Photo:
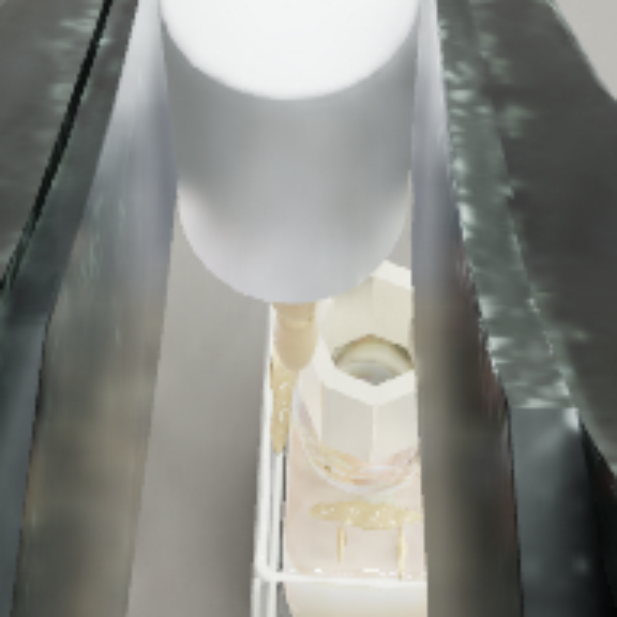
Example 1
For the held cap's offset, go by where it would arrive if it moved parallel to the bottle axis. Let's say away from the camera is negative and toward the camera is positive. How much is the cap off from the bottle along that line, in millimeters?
+2.4 mm

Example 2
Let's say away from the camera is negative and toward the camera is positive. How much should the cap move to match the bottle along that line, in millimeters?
-2.4 mm

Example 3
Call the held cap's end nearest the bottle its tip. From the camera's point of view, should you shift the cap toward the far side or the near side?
The far side

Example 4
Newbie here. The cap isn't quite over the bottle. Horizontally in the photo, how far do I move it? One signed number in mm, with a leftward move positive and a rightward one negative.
-5.8 mm

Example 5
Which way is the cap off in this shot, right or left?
It's off to the left.

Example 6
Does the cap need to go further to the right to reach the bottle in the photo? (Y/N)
Y

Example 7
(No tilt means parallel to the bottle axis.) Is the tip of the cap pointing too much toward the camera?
Yes
